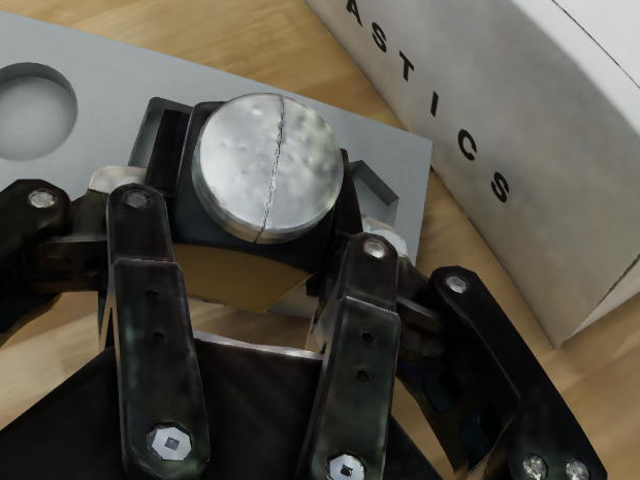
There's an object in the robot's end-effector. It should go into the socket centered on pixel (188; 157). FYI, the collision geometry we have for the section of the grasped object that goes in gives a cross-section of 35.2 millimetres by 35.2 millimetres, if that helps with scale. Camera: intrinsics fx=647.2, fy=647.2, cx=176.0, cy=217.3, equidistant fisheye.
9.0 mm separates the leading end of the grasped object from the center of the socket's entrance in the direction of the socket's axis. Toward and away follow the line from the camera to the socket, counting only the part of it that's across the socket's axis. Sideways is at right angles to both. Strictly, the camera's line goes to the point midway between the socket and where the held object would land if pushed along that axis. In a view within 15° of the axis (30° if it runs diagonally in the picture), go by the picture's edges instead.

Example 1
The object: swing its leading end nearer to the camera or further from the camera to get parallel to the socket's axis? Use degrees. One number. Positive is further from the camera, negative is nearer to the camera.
1
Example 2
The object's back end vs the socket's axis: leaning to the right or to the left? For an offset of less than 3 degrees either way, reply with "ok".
ok
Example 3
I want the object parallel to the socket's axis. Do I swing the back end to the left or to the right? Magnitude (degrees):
Right, 1 degree
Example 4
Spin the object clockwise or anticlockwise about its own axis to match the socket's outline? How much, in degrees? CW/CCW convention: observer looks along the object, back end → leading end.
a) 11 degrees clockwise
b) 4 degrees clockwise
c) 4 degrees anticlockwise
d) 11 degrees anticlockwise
b
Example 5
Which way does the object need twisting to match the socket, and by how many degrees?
Clockwise, 4°
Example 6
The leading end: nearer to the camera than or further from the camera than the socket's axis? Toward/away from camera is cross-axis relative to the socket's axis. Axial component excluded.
Nearer
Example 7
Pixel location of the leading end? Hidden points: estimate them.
(218, 245)
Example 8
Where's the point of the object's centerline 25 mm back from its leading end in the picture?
(232, 221)
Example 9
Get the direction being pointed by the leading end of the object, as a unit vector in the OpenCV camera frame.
[-0.09, 0.29, 0.95]
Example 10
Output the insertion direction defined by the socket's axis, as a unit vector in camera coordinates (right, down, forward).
[-0.10, 0.27, 0.96]
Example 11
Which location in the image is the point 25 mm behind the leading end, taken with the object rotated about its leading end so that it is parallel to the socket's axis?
(233, 222)
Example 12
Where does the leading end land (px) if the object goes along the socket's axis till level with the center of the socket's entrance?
(213, 252)
